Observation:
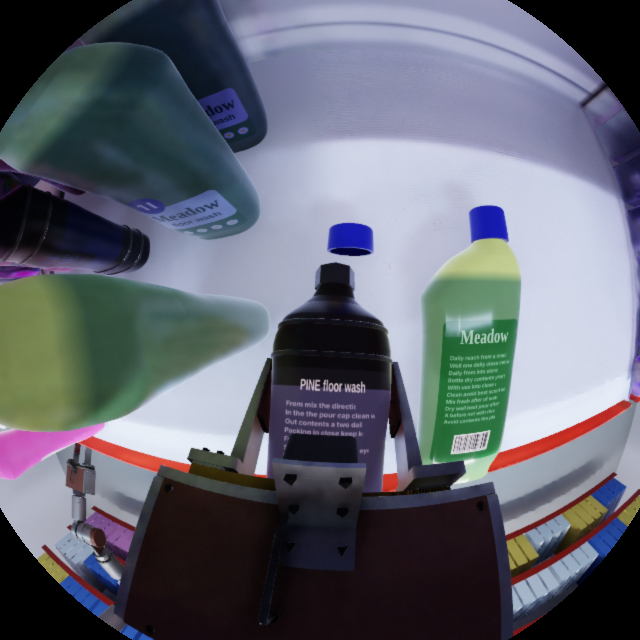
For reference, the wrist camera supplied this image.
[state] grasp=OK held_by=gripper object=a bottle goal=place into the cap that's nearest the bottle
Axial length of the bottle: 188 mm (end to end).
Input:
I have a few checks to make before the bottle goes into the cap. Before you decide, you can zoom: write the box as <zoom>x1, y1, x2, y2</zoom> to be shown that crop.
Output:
<zoom>240, 210, 430, 400</zoom>
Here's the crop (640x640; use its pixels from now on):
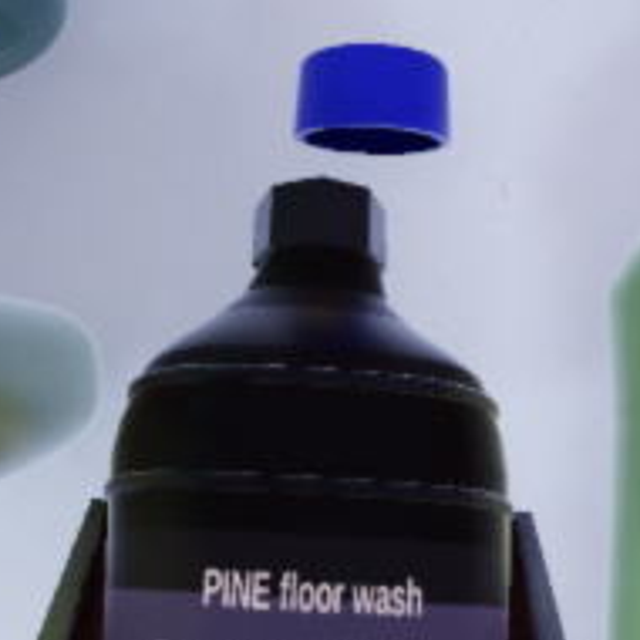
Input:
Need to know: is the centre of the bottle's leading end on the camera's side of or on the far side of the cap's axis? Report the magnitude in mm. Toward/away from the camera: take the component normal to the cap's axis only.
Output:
Can't tell exactly from this view: somewhere between 5 mm to the camera's side and 10 mm to the far side. I'd look again from closer, or from another side.
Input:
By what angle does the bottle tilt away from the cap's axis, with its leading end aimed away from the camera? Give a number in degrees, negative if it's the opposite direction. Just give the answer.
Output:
+23
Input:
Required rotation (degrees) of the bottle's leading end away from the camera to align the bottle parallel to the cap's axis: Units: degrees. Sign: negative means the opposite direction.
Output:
-23
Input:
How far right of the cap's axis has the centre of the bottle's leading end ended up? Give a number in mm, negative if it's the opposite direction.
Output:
-10
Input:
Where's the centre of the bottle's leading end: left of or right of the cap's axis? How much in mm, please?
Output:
left, 10 mm
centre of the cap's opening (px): (371, 141)
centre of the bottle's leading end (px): (320, 209)
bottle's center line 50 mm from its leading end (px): (311, 443)
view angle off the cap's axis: 79°
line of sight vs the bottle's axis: 61°
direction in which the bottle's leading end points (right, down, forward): [0.06, -0.95, 0.32]
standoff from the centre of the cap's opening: 14 mm
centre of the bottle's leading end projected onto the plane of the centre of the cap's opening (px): (322, 142)
